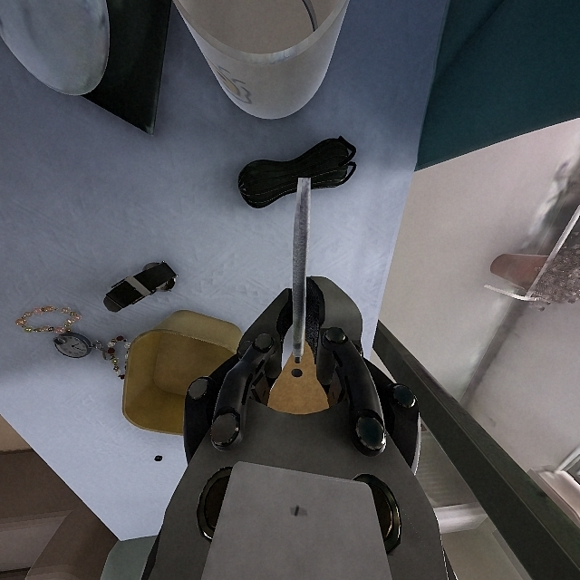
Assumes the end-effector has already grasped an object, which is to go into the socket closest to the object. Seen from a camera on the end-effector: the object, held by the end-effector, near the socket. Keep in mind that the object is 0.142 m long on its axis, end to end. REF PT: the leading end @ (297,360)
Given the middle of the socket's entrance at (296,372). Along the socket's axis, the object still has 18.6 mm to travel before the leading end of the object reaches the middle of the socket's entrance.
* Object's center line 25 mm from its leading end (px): (298,341)
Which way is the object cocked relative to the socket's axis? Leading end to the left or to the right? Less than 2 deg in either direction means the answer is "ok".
ok
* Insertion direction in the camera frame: [-0.04, 0.92, 0.38]
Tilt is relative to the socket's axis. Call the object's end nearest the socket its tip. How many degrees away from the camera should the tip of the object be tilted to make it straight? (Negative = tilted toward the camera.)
-9°
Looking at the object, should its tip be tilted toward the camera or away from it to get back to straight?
toward
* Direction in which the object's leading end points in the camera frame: [0.00, 0.85, 0.52]
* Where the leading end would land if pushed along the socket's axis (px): (296,375)
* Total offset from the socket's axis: 3.8 mm
